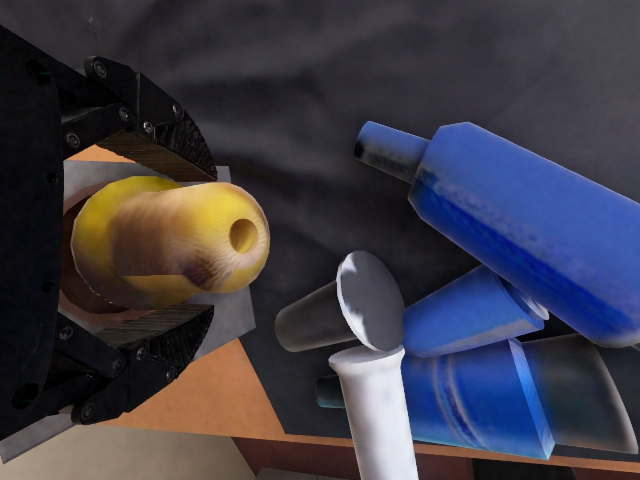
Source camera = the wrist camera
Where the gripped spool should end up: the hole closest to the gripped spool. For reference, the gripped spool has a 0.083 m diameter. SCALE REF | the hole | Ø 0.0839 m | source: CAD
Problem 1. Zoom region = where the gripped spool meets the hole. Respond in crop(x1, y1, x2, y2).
crop(0, 70, 330, 400)
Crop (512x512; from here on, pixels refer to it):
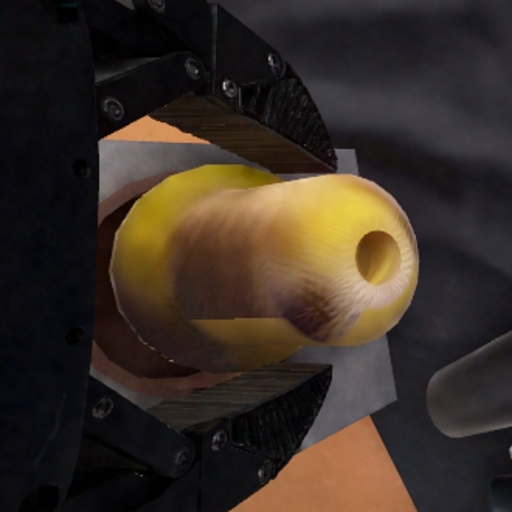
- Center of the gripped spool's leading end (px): [242, 268]
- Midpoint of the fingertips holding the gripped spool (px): [314, 267]
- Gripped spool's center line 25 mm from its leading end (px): [271, 265]
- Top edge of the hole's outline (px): [207, 181]
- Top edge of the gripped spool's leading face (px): [234, 166]
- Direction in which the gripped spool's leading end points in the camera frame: [-0.79, 0.04, 0.61]
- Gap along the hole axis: 11.3 mm
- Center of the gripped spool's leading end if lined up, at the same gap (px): [226, 283]
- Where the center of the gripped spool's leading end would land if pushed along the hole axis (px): [230, 269]

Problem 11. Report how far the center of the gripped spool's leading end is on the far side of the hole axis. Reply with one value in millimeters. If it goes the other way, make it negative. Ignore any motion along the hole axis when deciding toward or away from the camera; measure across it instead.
6.4

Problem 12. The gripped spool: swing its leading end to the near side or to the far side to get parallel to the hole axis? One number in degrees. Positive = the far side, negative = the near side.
-1.0
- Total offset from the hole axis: 8.5 mm
